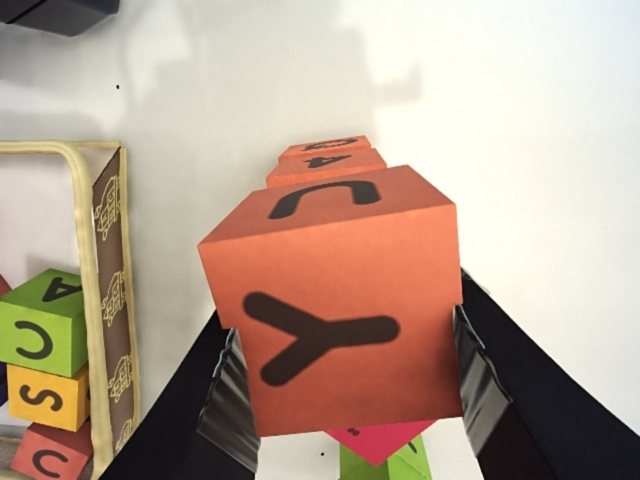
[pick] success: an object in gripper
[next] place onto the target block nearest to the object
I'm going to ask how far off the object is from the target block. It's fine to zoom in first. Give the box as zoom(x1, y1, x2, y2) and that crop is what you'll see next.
zoom(220, 100, 530, 410)
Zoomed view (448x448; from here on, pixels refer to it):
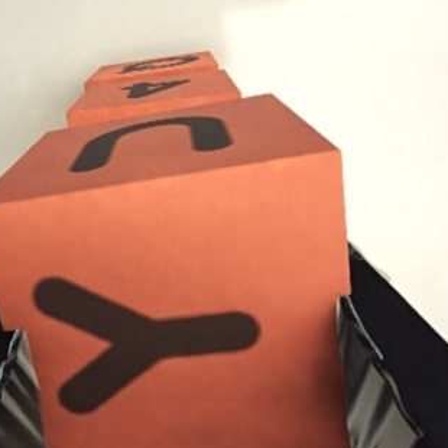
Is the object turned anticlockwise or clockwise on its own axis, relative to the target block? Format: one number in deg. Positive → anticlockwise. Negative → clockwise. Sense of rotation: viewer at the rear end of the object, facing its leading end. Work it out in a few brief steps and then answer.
Across its leading end, its midline runs from (71, 233) to (283, 201)
Matched to the target block, that would run from (69, 228) to (284, 207)
So it's rolled about 3° anticlockwise
Final answer: 3
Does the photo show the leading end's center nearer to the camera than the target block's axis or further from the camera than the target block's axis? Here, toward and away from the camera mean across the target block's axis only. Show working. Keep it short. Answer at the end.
Leading end at (175, 217), target block at (162, 185)
Gap along the axis ≈ 34.8 mm
Pushed straight on, it lands at (174, 171)
Its miss has a component of 14.2 px nearer to the camera
Scale that way ≈ 3.26 px/mm
Offset = 14.2 / 3.26 = 4.4 mm
Final answer: nearer
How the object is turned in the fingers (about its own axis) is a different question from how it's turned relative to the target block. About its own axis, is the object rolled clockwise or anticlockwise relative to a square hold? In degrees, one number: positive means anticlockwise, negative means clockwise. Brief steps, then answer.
Across its leading end, its midline runs from (71, 233) to (283, 201)
Square in the fingers, that would run from (70, 231) to (283, 203)
So it's rolled about 1° anticlockwise
Final answer: 1
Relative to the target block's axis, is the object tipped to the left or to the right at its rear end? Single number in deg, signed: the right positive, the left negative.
0
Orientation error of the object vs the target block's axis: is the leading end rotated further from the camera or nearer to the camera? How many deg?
further, 1 deg
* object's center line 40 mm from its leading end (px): (176, 308)
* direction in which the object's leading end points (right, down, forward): [0.05, -0.34, 0.94]
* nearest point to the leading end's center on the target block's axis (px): (159, 234)
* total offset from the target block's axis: 5.6 mm
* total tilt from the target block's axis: 1 deg
